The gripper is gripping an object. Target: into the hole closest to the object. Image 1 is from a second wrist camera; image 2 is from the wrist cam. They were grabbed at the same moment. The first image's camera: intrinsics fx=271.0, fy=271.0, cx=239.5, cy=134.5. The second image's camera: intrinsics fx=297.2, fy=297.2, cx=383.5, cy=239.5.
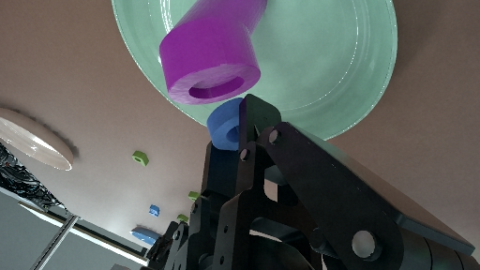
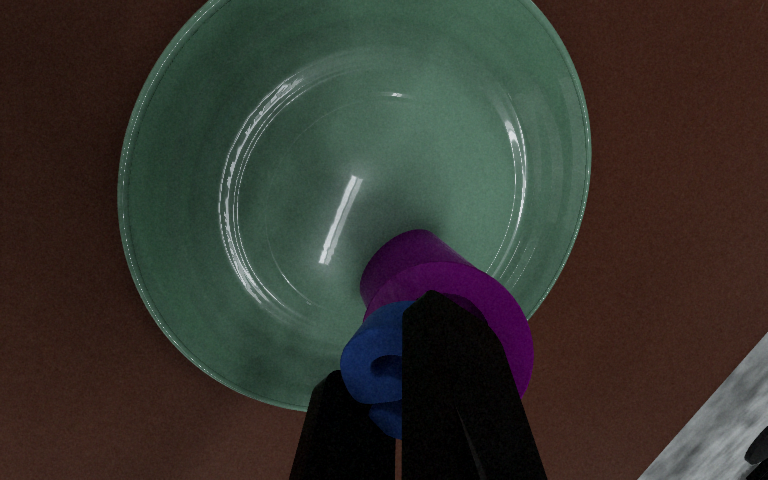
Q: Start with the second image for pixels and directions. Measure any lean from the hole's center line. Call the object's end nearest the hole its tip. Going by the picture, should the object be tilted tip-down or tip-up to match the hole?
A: tip-down
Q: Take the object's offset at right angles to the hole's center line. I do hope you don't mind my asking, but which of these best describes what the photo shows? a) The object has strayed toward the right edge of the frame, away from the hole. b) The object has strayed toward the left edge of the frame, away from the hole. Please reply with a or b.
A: b
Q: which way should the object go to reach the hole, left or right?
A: right
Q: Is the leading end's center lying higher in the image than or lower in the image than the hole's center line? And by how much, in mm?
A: higher, 2.2 mm
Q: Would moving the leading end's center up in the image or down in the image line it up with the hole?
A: down
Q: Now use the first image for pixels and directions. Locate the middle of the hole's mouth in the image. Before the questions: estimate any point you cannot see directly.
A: (215, 87)
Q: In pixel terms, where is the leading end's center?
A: (232, 117)
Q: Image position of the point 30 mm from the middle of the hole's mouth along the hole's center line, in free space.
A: (228, 136)
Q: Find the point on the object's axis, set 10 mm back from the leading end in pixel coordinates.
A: (237, 131)
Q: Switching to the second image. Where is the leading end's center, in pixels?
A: (418, 355)
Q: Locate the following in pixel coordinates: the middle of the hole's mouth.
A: (441, 345)
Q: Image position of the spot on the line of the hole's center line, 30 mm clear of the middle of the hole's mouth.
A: (433, 380)
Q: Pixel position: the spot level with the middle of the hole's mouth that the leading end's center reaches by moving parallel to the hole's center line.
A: (426, 337)
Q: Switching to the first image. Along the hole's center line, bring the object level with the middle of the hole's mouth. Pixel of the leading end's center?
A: (224, 86)
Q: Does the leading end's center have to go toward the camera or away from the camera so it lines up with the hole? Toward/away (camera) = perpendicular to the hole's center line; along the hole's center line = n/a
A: toward
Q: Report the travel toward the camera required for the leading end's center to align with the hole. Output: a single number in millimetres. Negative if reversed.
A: 1.7
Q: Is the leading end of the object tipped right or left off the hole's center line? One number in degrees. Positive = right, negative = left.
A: -6
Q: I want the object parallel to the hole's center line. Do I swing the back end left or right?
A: left
